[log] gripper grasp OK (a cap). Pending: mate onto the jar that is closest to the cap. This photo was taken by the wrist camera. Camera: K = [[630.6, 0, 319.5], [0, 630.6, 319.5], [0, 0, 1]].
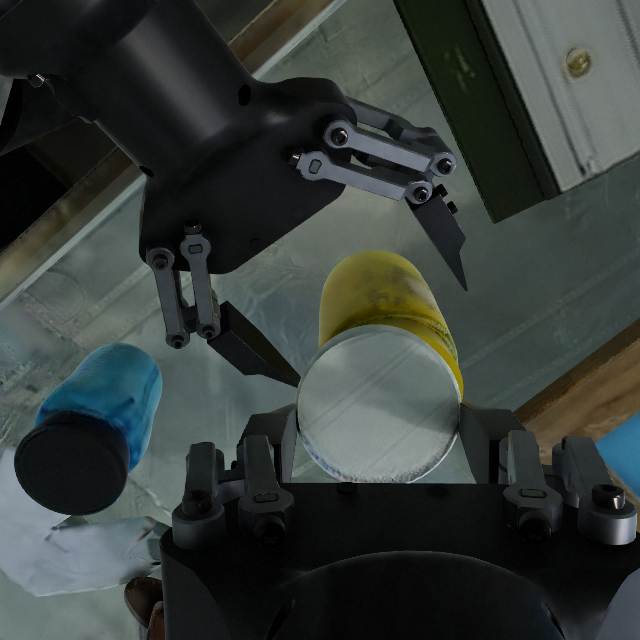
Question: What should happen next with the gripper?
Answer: Swing the cap's rear end 13° away from the viewer, pivoting on its leading end. Shift the cap 7.0 mm to the right and 3.5 mm away from the viewer. Then push it straight on.
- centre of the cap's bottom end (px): [375, 398]
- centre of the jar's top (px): [393, 394]
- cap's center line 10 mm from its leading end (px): [376, 407]
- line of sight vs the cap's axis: 18°
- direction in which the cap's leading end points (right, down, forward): [0.05, -0.18, 0.98]
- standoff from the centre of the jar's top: 7.1 mm
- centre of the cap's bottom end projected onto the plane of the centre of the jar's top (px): [374, 389]
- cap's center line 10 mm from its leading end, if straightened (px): [377, 412]
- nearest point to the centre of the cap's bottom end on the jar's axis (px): [395, 403]
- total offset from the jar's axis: 7.9 mm
